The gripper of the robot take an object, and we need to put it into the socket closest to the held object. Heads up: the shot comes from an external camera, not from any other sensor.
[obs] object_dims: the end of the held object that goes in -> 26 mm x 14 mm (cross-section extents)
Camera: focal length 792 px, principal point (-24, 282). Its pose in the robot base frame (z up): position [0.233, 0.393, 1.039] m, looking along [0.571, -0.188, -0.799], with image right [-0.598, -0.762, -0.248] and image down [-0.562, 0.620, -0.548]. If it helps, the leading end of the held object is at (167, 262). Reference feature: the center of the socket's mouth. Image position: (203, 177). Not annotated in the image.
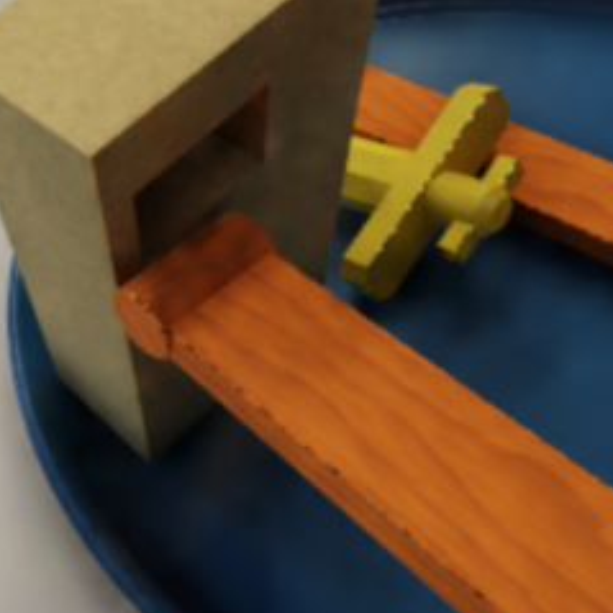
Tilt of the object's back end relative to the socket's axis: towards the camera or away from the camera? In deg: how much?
Towards, 2 deg
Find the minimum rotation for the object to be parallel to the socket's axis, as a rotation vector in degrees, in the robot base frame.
[0, -1, 2]
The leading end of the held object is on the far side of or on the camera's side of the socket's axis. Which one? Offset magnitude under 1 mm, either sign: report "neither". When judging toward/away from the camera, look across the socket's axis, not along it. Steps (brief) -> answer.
Leading end at (167, 262), socket at (203, 177)
Gap along the axis ≈ 2.2 mm
Pushed straight in, it lands at (158, 255)
Its miss has a component of 10.1 px away from the camera
Scale that way ≈ 2.55 px/mm
Offset = 10.1 / 2.55 = 4.0 mm
Answer: Far side
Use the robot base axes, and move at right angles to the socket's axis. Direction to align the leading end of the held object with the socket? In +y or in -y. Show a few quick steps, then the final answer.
Move down in the image ≈ -15.7 mm, along [0.00, 0.88, -0.47]
Move away from the camera ≈ -4.0 mm, along [0.00, -0.47, -0.88]
y: -15.7 × 0.88 + -4.0 × -0.47 = -11.9 mm
Answer: -y
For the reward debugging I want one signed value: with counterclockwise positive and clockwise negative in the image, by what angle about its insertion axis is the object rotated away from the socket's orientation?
-6°
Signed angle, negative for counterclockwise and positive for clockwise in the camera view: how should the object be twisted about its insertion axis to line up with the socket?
-6°
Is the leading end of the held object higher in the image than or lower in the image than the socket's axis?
Lower
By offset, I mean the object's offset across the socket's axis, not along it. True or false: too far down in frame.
True
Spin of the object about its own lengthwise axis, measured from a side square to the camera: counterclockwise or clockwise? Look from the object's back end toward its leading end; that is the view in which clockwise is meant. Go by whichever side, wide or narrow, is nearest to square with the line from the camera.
Clockwise
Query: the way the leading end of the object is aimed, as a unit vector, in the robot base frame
[1.00, -0.04, -0.02]
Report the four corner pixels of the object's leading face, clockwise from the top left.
(110, 286), (221, 208), (218, 240), (113, 316)
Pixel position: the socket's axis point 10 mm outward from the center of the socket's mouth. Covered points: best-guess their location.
(249, 206)
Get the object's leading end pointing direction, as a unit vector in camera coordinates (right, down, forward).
[-0.56, -0.57, 0.60]
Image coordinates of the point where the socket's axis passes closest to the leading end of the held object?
(213, 183)
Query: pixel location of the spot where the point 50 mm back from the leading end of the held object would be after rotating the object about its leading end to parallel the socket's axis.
(422, 452)
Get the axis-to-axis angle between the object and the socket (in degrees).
2 deg
